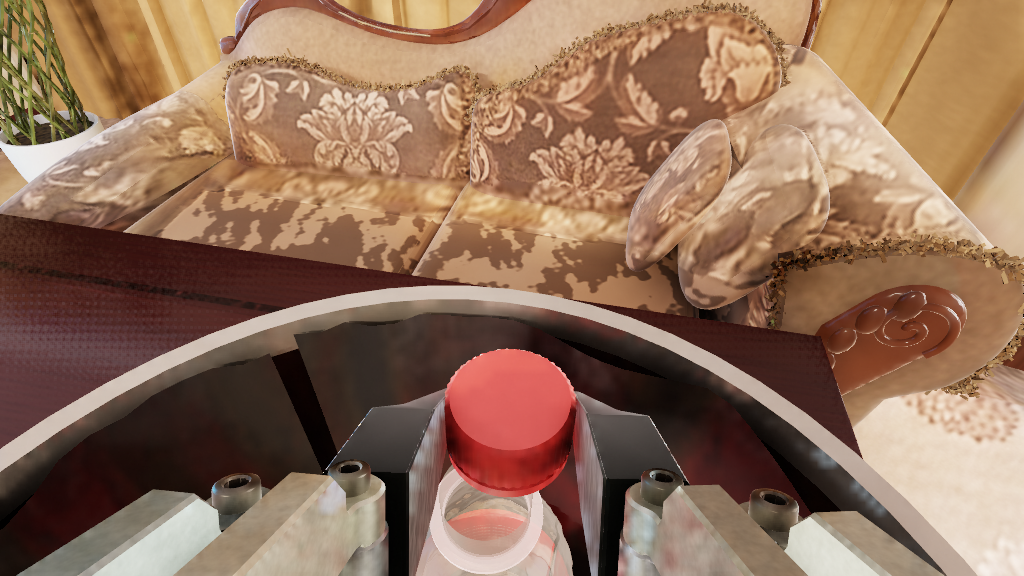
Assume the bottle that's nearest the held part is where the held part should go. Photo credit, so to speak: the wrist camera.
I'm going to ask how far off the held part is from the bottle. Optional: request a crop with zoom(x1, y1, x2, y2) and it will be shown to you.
zoom(350, 276, 650, 576)
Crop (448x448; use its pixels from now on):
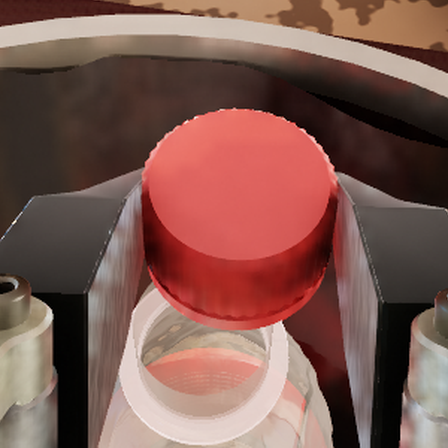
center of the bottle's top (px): x=203, y=349
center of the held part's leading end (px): x=236, y=241
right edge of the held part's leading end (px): x=328, y=241
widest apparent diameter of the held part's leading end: 185 px
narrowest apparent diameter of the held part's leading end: 164 px
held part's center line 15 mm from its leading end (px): x=239, y=187
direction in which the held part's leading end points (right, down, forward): [-0.03, 0.74, 0.67]
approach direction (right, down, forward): [-0.02, 0.74, 0.67]
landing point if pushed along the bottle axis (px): x=233, y=330
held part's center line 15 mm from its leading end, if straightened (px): x=238, y=187
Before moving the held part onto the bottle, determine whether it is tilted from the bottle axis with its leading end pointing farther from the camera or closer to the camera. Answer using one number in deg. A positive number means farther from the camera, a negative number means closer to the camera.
0
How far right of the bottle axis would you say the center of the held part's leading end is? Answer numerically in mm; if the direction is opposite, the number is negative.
+5.8
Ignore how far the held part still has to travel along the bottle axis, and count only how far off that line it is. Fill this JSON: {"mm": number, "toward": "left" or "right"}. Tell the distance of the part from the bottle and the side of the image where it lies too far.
{"mm": 5.8, "toward": "right"}
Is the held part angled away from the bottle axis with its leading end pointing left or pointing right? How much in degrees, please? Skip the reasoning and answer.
0°
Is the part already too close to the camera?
No
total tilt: 0°
